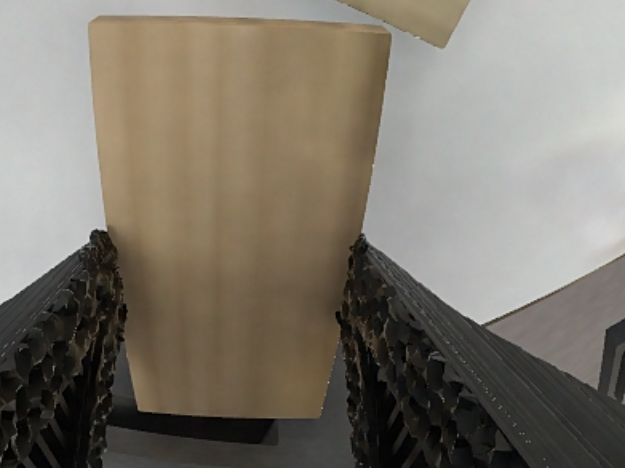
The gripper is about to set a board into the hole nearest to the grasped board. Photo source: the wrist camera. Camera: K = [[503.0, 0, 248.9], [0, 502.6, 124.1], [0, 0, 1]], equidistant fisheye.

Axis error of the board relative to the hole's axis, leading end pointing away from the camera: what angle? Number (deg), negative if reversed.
-1

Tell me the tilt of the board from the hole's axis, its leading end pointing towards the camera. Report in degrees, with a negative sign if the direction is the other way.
+1

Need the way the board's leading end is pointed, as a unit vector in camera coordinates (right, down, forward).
[-0.04, 0.91, 0.40]

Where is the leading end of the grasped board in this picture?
(229, 409)

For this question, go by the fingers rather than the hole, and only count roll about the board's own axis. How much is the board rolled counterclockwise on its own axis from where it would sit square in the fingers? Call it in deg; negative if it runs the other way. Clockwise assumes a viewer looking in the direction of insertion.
-1

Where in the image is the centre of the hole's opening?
(186, 421)

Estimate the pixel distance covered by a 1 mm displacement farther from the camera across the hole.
3.0

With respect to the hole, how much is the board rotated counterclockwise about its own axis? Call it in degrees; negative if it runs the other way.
-2

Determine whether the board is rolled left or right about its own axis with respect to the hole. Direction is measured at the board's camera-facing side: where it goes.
left

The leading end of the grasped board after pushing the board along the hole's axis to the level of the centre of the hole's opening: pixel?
(222, 424)

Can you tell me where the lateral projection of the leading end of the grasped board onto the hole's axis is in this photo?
(191, 406)

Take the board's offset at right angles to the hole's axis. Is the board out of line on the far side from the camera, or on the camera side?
On the far side from the camera, 3 mm.

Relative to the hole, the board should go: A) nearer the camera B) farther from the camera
A

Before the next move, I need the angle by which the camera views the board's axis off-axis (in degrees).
34

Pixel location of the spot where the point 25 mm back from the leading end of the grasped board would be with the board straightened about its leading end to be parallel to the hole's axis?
(251, 357)

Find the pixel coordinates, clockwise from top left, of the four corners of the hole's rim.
(95, 391), (277, 415), (279, 445), (89, 421)
